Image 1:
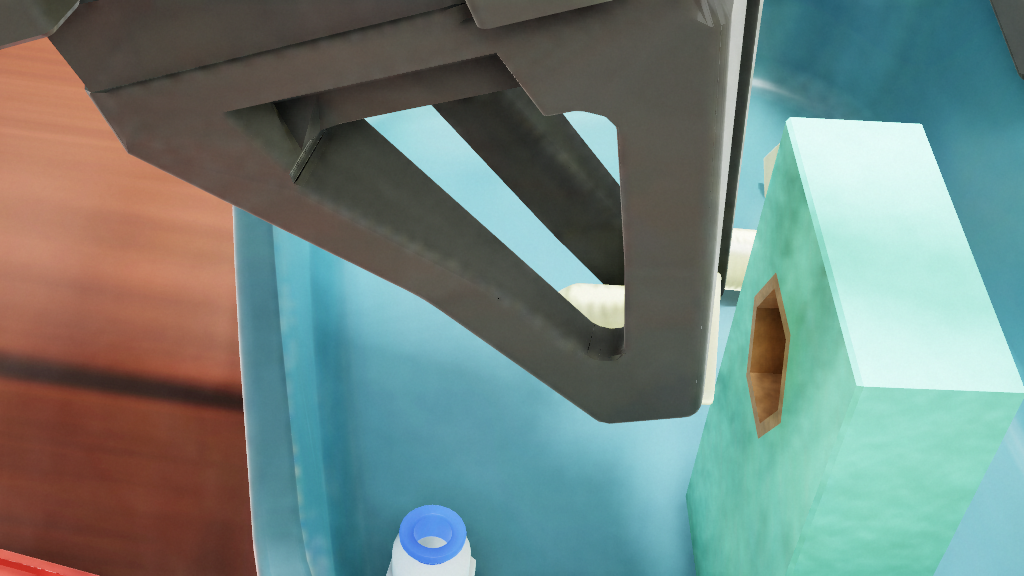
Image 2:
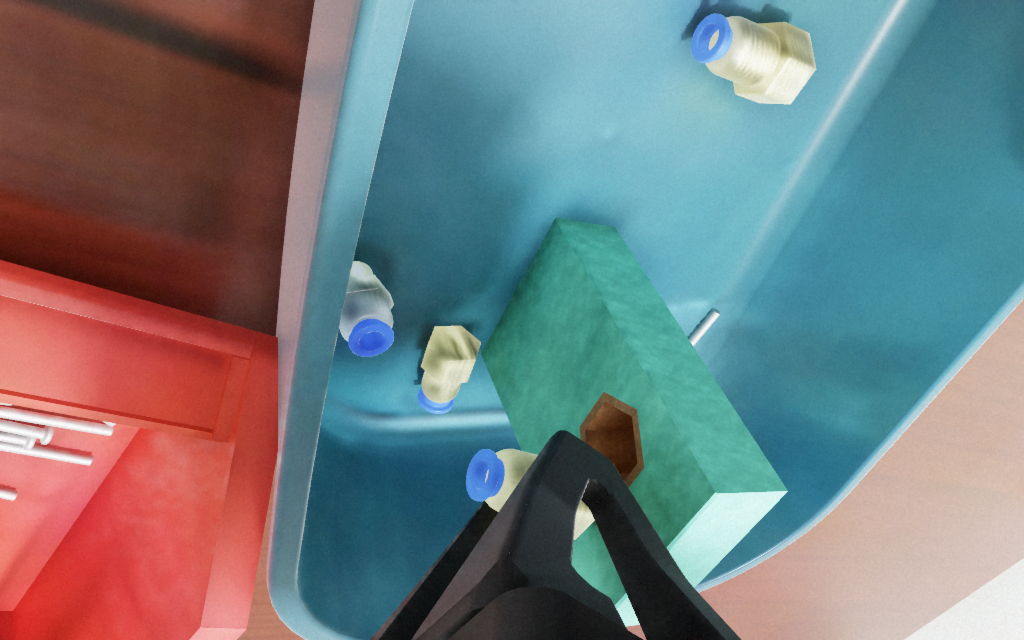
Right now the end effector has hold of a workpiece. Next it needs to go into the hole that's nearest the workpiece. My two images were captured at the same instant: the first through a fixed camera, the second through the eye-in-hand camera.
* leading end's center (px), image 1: x=717, y=339
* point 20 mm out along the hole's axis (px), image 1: x=629, y=351
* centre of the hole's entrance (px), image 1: x=766, y=356
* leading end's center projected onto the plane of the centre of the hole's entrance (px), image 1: x=787, y=342
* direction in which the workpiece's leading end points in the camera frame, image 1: [0.99, 0.06, -0.14]
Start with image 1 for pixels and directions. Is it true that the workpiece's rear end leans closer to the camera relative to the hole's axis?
no
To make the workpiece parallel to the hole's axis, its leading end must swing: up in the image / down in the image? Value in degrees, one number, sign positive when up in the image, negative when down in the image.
1
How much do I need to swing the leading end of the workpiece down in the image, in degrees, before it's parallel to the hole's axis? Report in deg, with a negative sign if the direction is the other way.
-1
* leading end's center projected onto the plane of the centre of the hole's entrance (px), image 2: x=614, y=495
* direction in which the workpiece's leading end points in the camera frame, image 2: [0.81, 0.28, 0.51]
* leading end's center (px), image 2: x=578, y=496
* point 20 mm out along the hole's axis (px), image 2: x=535, y=445
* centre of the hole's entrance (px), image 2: x=610, y=446
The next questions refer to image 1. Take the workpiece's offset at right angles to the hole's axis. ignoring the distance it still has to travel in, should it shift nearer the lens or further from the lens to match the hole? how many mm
further from the lens, 10.7 mm
